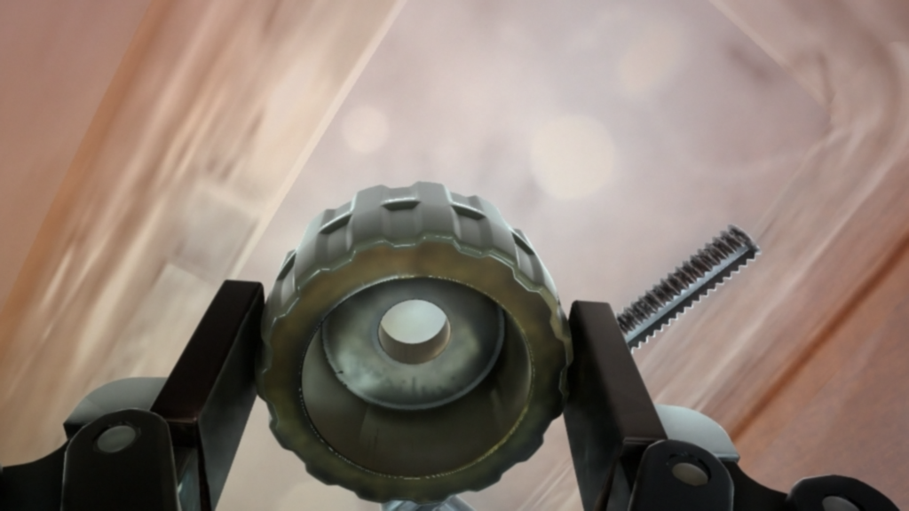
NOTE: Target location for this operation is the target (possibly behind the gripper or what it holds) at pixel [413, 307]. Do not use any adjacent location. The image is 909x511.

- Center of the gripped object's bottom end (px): [413, 311]
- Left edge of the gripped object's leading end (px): [274, 318]
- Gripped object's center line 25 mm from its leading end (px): [417, 370]
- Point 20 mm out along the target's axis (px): [414, 355]
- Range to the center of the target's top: 14.2 cm
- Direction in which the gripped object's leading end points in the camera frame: [-0.10, -0.35, 0.93]
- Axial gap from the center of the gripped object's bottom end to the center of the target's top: 3.0 mm
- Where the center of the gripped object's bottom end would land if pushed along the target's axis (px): [412, 305]
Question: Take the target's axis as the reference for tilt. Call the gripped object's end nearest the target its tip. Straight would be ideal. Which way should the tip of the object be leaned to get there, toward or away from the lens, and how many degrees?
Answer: Toward the lens, 3°
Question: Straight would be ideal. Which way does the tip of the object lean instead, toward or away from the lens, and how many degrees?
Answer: Away from the lens, 3°
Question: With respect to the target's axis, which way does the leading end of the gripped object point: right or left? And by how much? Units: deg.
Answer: Left, 1 degree
